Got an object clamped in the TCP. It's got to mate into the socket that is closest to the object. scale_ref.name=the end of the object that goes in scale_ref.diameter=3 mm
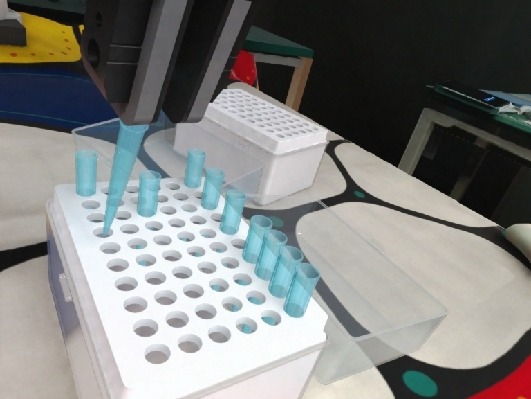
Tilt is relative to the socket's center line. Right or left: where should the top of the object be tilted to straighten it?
left

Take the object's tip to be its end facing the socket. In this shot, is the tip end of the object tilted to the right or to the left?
It's tilted to the left.

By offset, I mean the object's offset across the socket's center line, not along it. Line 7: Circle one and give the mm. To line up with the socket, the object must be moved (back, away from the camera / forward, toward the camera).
Back, away from the camera, 1.1 mm

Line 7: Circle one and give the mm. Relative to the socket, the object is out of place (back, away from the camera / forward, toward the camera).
Forward, toward the camera, 1.1 mm

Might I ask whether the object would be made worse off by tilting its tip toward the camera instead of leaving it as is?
No

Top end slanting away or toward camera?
toward

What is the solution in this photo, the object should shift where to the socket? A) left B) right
B

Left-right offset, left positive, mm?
2.2 mm
